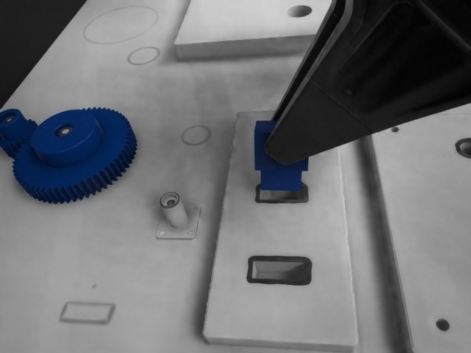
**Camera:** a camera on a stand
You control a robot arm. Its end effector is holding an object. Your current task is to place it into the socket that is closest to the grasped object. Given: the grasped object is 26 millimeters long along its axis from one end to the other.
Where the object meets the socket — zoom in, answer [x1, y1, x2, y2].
[240, 130, 340, 230]
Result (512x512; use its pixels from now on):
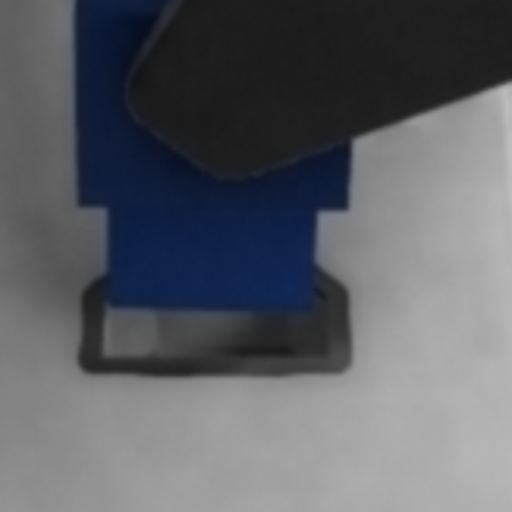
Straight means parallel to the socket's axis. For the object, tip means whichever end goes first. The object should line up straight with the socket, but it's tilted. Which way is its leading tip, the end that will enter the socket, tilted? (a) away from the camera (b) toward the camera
b
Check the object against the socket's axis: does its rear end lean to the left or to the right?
right
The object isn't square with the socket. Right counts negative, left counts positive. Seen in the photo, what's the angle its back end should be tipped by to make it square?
4°
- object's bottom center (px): (210, 284)
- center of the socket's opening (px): (215, 309)
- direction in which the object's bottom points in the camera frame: [0.04, 0.87, 0.49]
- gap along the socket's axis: 3.2 mm
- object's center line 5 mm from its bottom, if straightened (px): (207, 244)
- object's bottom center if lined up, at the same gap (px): (213, 284)
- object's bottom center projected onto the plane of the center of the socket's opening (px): (212, 309)
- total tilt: 20°
